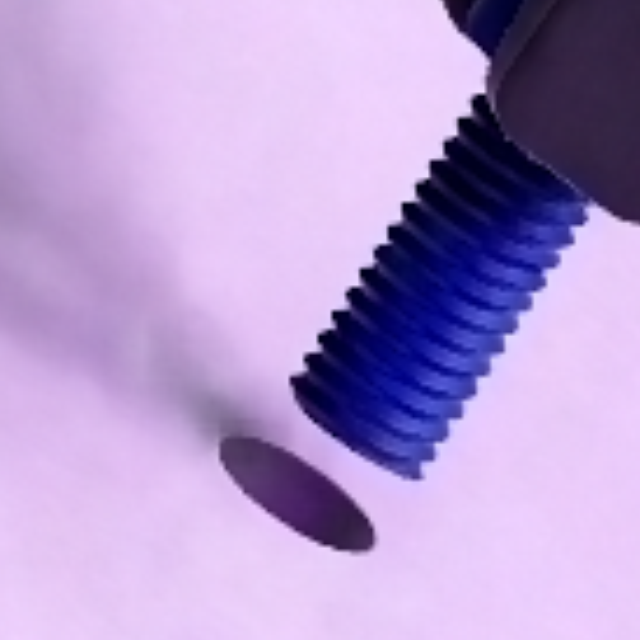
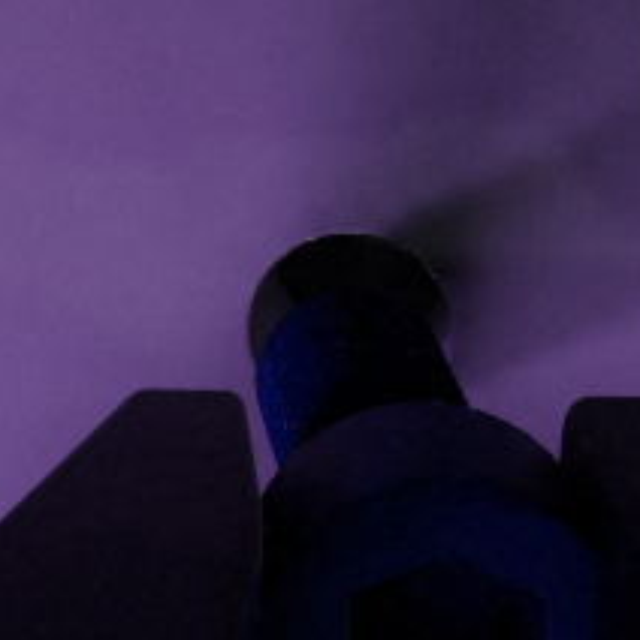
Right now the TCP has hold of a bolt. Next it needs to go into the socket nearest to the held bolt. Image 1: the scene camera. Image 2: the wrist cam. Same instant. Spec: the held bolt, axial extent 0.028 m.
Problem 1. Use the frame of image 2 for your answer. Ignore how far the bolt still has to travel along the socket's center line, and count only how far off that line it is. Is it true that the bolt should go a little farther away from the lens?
No

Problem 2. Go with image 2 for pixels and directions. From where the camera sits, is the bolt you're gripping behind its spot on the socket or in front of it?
Behind

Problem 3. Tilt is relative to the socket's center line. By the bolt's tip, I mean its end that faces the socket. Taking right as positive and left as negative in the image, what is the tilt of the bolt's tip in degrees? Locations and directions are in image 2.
-7°
